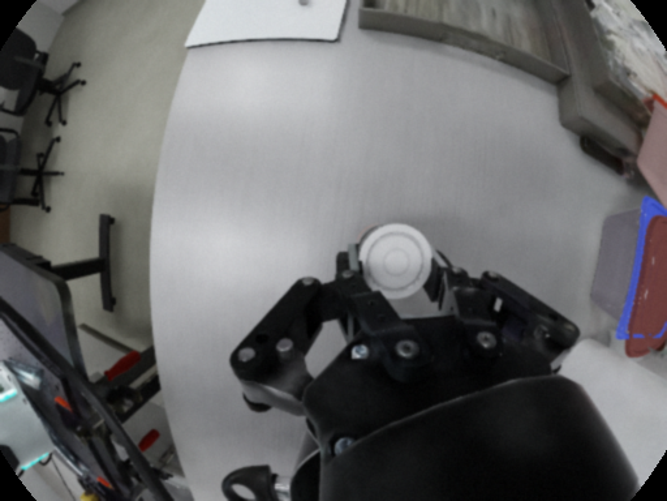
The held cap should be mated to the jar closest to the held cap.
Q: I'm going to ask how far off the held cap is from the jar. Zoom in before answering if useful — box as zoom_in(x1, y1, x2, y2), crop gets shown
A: zoom_in(310, 180, 450, 320)
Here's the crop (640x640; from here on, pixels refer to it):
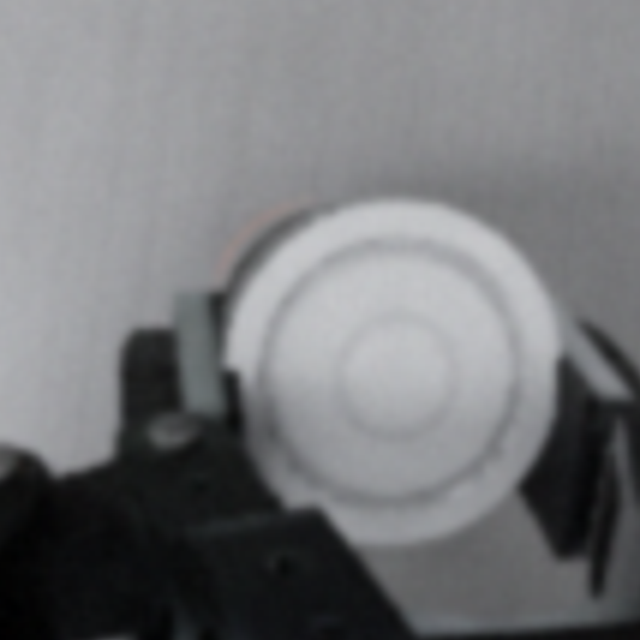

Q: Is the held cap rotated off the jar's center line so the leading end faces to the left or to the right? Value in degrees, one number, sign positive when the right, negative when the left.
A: -3

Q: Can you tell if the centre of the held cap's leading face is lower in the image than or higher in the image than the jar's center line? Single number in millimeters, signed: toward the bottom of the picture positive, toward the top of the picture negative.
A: -0.2
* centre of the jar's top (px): (364, 351)
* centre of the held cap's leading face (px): (376, 359)
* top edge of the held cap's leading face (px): (379, 196)
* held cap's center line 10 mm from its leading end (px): (392, 373)
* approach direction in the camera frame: [0.07, -0.10, 0.99]
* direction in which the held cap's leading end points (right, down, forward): [0.02, -0.14, 0.99]
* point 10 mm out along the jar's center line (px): (374, 360)
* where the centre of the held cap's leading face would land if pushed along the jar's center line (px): (365, 349)
